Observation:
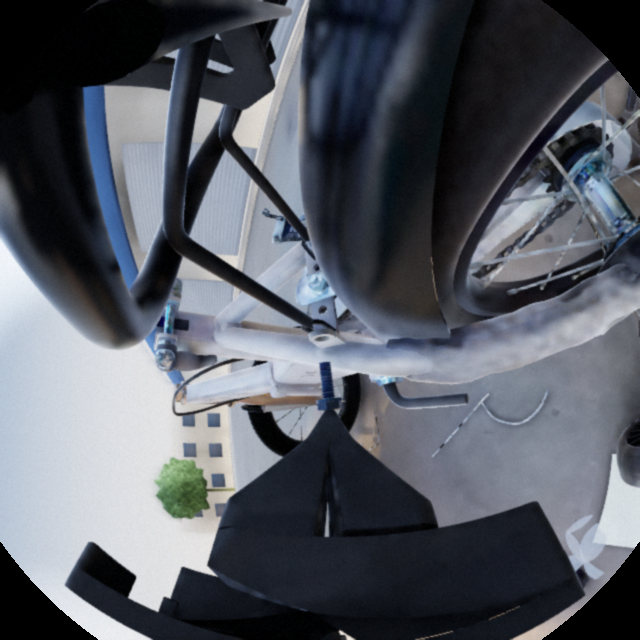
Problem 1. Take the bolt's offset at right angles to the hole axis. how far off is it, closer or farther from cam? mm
farther, 3.2 mm
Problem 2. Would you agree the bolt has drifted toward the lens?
No
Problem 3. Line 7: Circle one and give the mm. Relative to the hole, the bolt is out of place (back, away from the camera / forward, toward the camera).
Back, away from the camera, 3.2 mm
